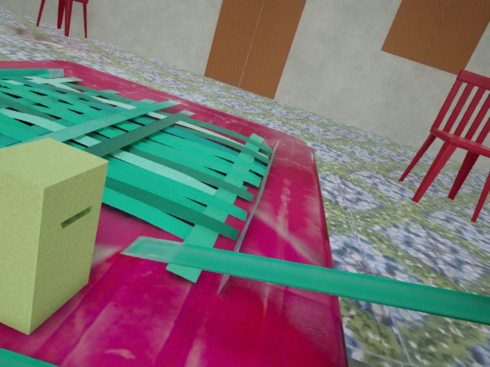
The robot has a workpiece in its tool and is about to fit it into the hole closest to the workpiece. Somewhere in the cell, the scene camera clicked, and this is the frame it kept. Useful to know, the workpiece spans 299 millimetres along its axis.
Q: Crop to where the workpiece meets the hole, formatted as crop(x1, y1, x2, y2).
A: crop(40, 117, 290, 367)
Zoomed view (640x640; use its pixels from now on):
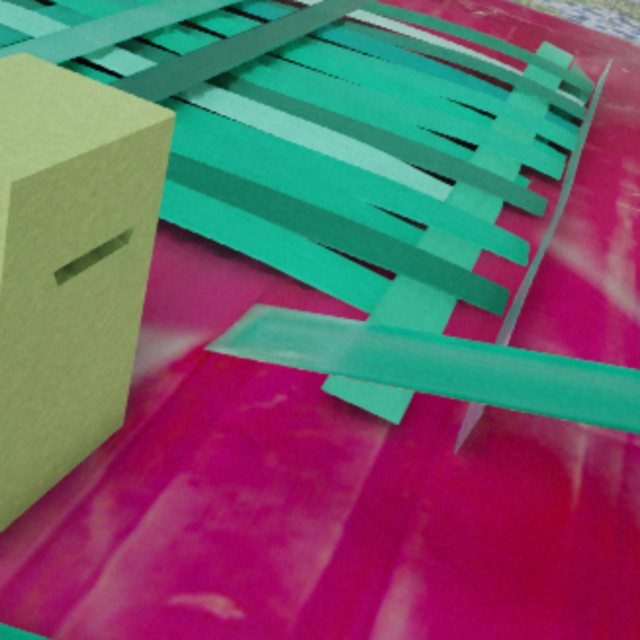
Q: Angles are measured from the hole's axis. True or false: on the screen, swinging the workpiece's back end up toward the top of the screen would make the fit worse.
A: True
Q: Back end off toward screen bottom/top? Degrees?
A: Toward screen top, 11°
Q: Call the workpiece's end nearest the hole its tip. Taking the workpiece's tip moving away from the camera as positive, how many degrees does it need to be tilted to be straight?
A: -10°
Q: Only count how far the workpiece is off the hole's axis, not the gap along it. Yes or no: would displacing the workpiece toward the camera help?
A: Yes
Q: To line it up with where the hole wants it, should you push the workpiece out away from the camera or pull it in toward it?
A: Pull in
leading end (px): x=229, y=326
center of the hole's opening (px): x=96, y=255
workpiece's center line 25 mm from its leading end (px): x=380, y=354
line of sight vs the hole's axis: 62 degrees
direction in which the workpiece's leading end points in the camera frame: [-0.97, -0.13, 0.22]
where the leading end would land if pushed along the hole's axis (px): x=125, y=282
